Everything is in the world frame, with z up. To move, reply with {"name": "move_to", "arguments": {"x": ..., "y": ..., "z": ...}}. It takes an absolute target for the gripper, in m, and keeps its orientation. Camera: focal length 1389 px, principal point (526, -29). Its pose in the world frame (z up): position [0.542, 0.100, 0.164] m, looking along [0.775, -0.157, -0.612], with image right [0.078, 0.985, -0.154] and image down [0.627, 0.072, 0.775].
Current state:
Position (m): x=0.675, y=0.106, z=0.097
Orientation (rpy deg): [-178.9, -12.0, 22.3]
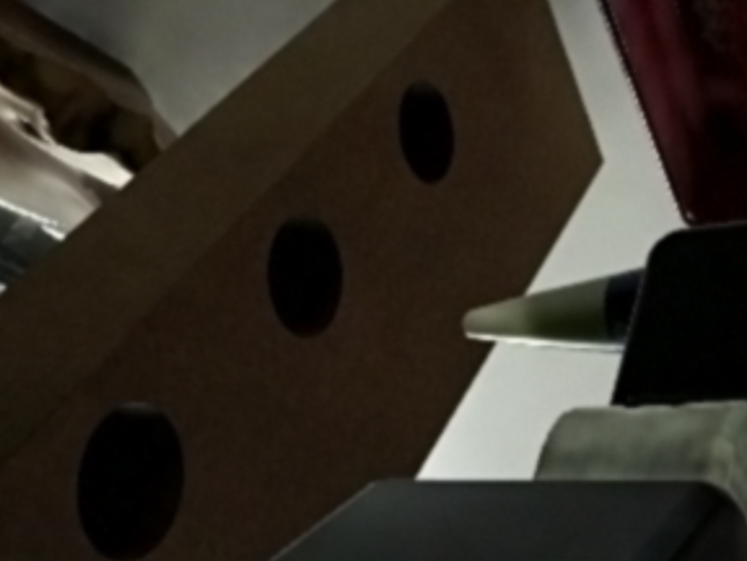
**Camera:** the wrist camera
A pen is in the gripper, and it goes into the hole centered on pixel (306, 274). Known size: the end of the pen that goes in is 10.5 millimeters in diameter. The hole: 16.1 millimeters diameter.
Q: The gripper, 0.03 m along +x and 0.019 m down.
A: {"name": "move_to", "arguments": {"x": 0.705, "y": 0.106, "z": 0.078}}
